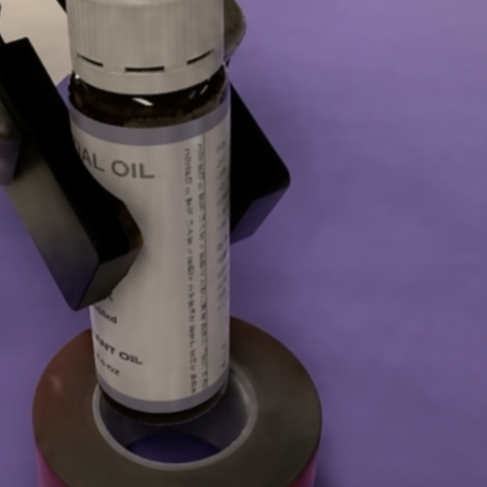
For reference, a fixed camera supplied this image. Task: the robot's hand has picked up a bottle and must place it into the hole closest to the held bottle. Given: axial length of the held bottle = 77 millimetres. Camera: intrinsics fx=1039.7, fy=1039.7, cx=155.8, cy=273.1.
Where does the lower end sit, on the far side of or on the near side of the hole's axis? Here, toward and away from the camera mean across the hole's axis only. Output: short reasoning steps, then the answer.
Lower end at [163, 381], hole at [173, 402]
Gap along the axis ≈ 2.5 mm
Pushed straight in, it lands at [163, 390]
Its miss has a component of 11.4 px to the far side
Scale that way ≈ 4.18 px/mm
Offset = 11.4 / 4.18 = 2.7 mm
=> far side

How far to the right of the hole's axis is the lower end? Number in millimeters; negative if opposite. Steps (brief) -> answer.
Lower end at [163, 381], hole at [173, 402]
Gap along the axis ≈ 2.5 mm
Pushed straight in, it lands at [163, 390]
Its miss has a component of 10.5 px left
Scale that way ≈ 5.55 px/mm
Offset = 10.5 / 5.55 = 1.9 mm
=> -1.9

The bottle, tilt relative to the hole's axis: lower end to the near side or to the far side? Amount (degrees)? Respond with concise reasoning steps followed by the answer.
Lower end at [163, 381]
50 mm back along its center line: [151, 140]
If it were straight, that would be at [165, 152]
The difference has a component of 11.8 px to the far side
At about 3.86 px/mm, that's 11.8 / 3.86 = 3.1 mm
Its top leans asin(3.1 / 50) = 4° that way, so its lower end points to the near side
=> 4 degrees to the near side

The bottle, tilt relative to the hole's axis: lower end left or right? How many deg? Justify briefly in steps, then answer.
Lower end at [163, 381]
50 mm back along its center line: [151, 140]
If it were straight, that would be at [165, 152]
The difference has a component of 14.3 px left
At about 6.72 px/mm, that's 14.3 / 6.72 = 2.1 mm
Its top leans asin(2.1 / 50) = 2° that way, so its lower end points right
=> 2 degrees right
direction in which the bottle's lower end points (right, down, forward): [0.04, 0.79, 0.62]
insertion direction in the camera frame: [0.00, 0.75, 0.67]
